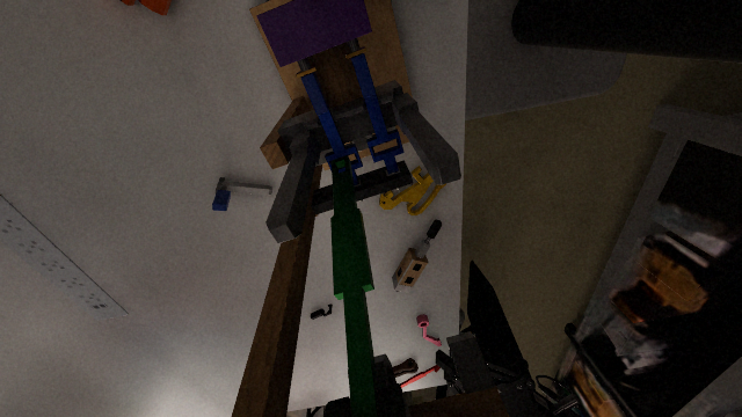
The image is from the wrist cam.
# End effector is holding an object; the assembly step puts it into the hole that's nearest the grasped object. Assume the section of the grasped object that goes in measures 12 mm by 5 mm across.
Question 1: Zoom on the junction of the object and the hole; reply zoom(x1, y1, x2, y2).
zoom(280, 110, 400, 230)
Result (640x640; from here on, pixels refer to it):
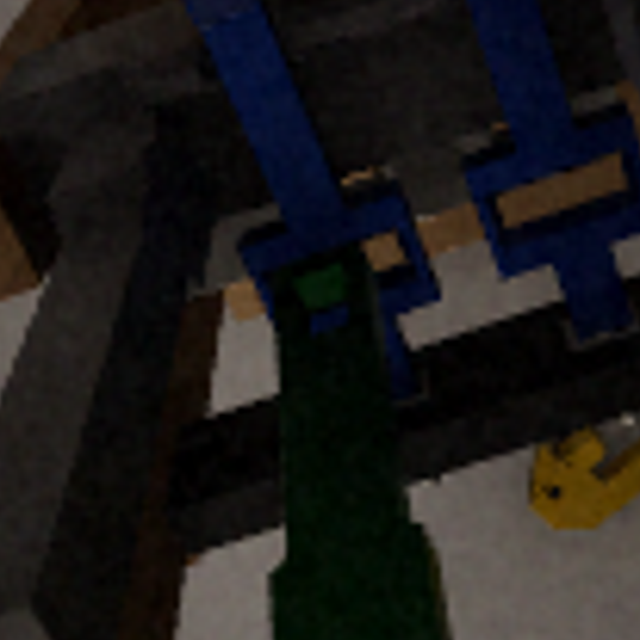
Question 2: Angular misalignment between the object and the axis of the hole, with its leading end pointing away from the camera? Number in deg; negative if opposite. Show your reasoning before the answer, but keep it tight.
If it were straight, the object would be seen about 23° from end-on
It's seen about 31° from end-on
Its back end leans 31 - 23 = 8° away from the camera, so its leading end points towards the camera
Answer: -8
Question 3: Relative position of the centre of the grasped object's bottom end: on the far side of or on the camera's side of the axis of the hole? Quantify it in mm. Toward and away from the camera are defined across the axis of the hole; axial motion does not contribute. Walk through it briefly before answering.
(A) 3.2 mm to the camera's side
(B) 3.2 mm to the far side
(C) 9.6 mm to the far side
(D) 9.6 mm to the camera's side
Leading end at (322, 257), hole at (341, 276)
Gap along the axis ≈ 1.5 mm
Pushed straight in, it lands at (322, 252)
Its miss has a component of 23.5 px towards the camera
Scale that way ≈ 7.24 px/mm
Offset = 23.5 / 7.24 = 3.2 mm
Answer: A
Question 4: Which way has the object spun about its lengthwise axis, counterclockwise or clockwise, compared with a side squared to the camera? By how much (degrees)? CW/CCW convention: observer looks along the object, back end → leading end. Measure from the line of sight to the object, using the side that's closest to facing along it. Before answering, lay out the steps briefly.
Across its leading end, its midline runs from (284, 270) to (359, 243)
Square to the camera, that would run from (281, 260) to (362, 253)
So it's rolled about 17° counterclockwise
Answer: 17 degrees counterclockwise
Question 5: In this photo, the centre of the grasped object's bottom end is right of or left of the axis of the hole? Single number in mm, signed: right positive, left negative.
-2.4
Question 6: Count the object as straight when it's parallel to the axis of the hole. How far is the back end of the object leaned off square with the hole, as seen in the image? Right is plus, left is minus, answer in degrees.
3°
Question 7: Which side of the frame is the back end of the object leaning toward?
Right
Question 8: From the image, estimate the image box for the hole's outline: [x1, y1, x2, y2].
[266, 229, 415, 321]
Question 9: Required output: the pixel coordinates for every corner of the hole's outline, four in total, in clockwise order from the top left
(266, 274), (396, 229), (415, 277), (287, 321)
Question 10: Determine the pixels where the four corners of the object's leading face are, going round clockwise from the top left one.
(279, 260), (354, 233), (363, 253), (289, 280)
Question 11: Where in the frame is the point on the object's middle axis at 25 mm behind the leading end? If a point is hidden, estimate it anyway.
(333, 372)
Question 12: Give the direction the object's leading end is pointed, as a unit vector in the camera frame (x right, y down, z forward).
[-0.14, -0.66, 0.74]
